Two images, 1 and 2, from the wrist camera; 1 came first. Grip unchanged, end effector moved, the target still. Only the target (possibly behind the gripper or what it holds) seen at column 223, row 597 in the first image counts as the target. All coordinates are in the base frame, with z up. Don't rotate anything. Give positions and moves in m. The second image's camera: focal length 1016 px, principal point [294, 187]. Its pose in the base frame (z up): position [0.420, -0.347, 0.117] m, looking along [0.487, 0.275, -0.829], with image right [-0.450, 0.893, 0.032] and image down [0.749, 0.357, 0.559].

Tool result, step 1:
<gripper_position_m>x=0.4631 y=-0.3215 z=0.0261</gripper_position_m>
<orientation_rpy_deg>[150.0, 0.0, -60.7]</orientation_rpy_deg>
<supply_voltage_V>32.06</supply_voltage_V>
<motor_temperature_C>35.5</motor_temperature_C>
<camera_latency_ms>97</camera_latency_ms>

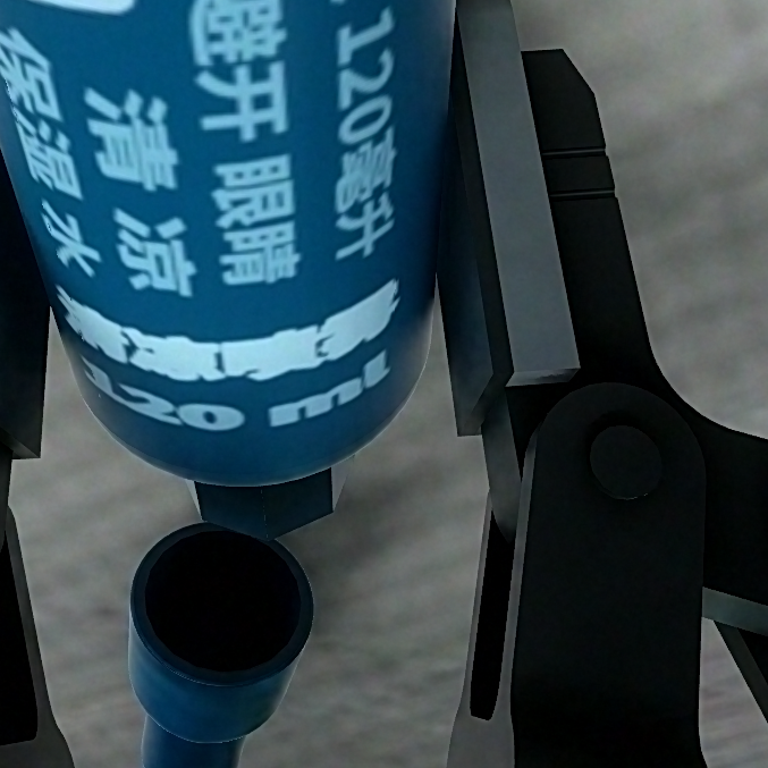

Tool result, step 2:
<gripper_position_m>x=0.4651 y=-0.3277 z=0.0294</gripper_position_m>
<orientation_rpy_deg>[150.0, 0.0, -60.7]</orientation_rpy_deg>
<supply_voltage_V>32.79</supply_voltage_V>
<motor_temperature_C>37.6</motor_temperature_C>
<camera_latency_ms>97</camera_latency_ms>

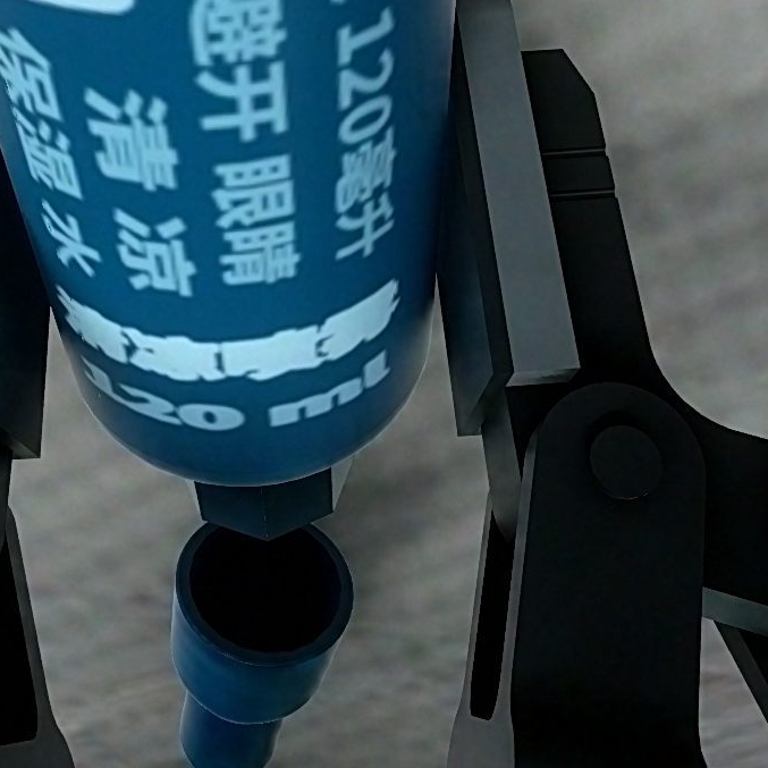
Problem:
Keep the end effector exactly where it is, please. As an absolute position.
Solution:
x=0.4651 y=-0.3277 z=0.0294
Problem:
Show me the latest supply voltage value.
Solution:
32.79 V
